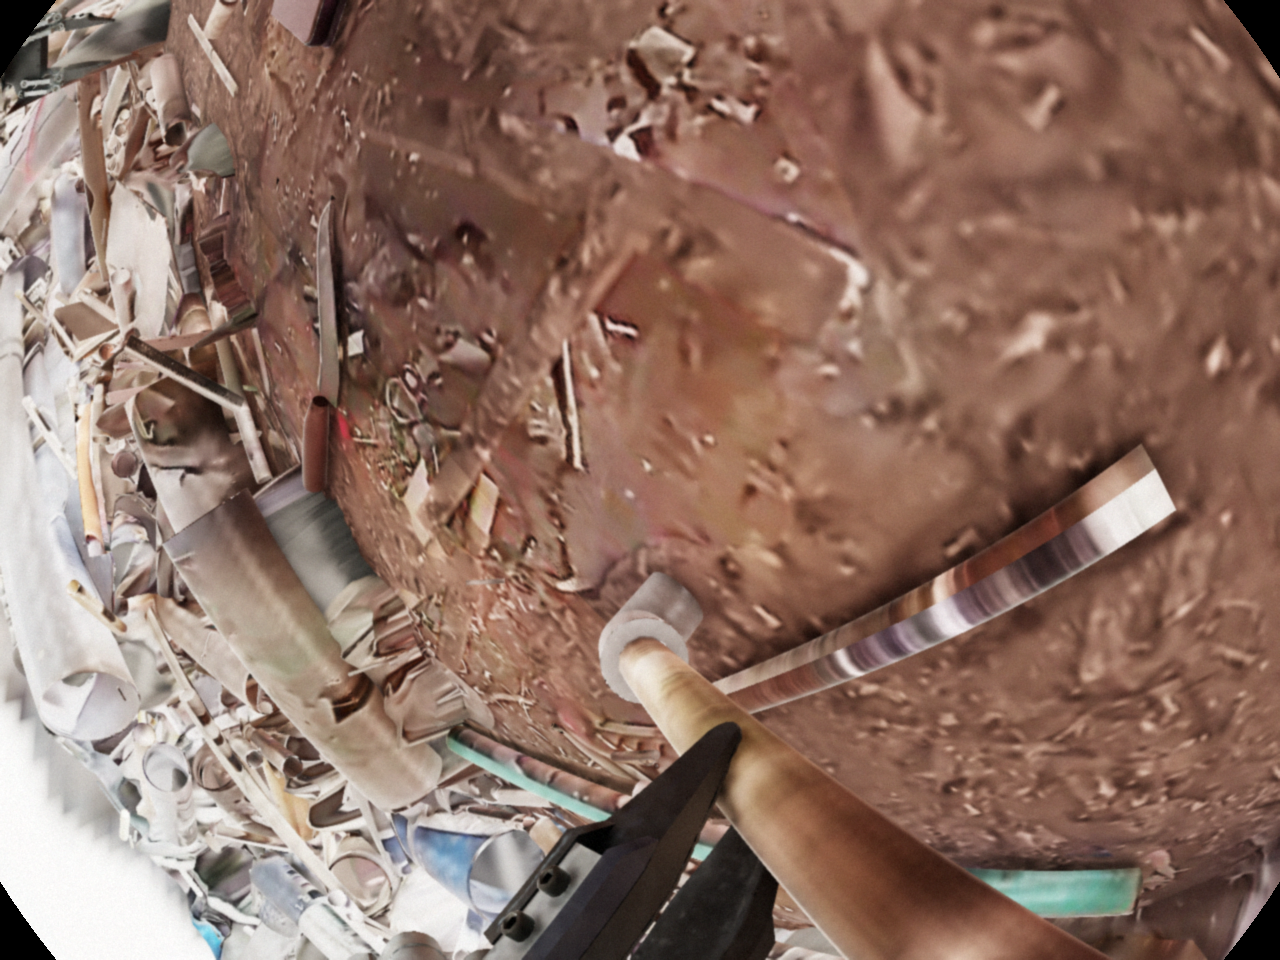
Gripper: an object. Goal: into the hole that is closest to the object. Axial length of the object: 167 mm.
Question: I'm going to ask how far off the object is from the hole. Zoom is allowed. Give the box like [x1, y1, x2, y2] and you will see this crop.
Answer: [580, 600, 730, 750]
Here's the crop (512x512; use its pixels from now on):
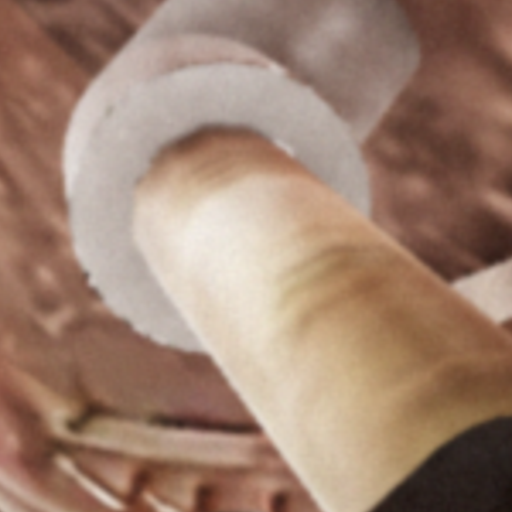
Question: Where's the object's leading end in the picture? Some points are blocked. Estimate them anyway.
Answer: (219,211)
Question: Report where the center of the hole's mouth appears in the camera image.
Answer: (222,209)
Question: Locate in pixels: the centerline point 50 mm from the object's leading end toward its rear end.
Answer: (379,383)
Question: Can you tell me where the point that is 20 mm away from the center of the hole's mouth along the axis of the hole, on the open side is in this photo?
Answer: (244,244)
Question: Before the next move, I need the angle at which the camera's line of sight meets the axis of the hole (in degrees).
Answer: 12 degrees
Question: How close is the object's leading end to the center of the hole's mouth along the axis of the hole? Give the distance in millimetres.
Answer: Unclear from nearly end-on: roughly 0 to 17 mm. A side view would settle it.
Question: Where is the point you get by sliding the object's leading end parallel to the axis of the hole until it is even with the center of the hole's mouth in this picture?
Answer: (208,193)
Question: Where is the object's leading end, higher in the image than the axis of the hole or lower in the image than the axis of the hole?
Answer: Higher
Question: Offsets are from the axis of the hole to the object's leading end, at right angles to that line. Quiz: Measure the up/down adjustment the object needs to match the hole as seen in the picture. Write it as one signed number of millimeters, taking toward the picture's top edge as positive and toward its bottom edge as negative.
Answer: -2 mm
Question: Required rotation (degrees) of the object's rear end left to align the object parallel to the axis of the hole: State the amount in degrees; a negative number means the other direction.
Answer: 8
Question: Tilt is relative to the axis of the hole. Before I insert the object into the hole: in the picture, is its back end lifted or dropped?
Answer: Dropped
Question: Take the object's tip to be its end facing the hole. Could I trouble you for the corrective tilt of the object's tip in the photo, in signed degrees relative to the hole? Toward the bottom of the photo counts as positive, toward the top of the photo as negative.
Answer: +6°
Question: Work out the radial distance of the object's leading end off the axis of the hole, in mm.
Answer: 2 mm
